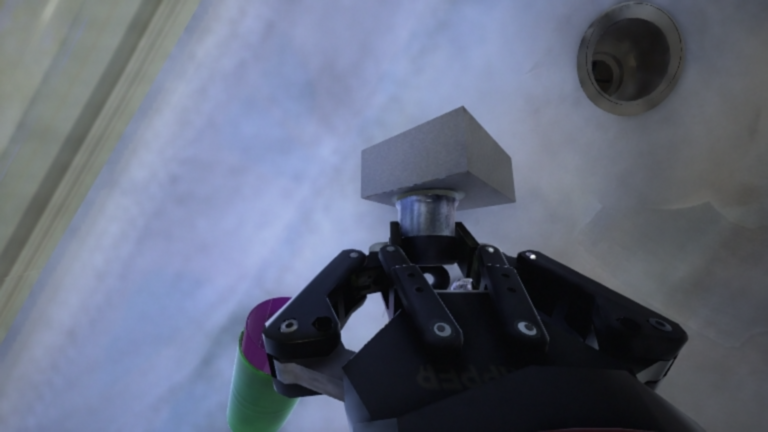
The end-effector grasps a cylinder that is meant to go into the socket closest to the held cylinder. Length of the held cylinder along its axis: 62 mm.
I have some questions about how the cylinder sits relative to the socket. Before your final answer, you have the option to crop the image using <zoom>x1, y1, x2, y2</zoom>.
<zoom>380, 170, 510, 300</zoom>
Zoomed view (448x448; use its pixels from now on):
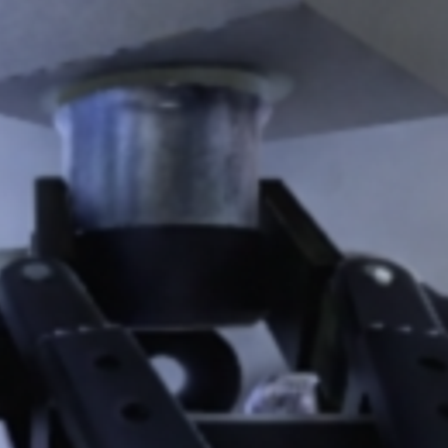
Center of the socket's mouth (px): [160, 97]
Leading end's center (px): [160, 116]
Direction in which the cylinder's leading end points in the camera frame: [0.03, -0.97, 0.24]
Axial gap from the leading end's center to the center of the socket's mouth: 5.4 mm
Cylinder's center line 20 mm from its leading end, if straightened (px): [163, 215]
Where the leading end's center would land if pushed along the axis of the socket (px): [159, 90]
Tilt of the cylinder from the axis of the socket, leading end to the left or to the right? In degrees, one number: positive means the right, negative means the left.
1.3
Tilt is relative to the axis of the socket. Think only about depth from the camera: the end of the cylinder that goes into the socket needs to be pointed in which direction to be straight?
Toward the camera
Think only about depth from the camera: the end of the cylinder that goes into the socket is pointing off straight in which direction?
Away from the camera
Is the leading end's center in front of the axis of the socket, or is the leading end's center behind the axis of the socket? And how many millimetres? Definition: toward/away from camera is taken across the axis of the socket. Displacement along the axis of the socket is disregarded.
Can't tell exactly from this view: probably between 16.0 mm in front and 3.0 mm in front. I'd look again from closer, or from another side.
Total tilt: 3.8°
